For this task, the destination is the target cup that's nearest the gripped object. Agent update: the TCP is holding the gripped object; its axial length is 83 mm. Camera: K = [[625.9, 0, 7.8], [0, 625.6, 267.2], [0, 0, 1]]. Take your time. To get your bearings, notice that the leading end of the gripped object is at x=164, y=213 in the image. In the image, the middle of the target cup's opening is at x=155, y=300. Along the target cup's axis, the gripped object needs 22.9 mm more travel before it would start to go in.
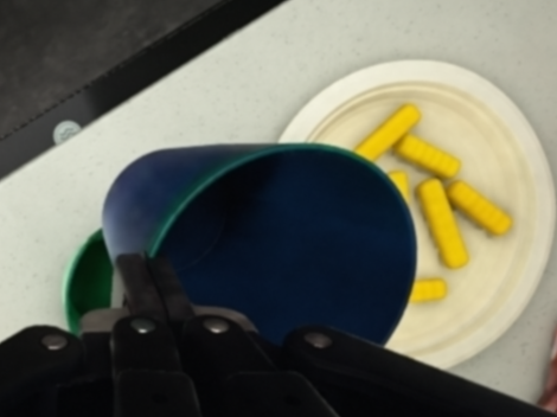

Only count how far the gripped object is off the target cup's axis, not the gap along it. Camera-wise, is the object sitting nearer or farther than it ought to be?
nearer

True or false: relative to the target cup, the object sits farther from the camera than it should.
False

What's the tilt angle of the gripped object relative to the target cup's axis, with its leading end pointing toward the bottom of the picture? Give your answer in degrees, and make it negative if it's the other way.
-14

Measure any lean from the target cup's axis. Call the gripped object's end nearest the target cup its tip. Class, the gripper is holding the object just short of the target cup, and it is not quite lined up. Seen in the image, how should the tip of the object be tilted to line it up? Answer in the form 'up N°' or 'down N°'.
down 14°

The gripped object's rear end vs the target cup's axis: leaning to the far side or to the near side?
Far side

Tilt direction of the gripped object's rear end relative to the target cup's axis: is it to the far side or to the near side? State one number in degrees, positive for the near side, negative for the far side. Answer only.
-6
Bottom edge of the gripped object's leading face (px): x=145, y=274
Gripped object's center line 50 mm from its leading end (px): x=224, y=253
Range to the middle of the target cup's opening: 27.8 cm
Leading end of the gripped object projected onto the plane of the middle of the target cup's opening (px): x=146, y=214
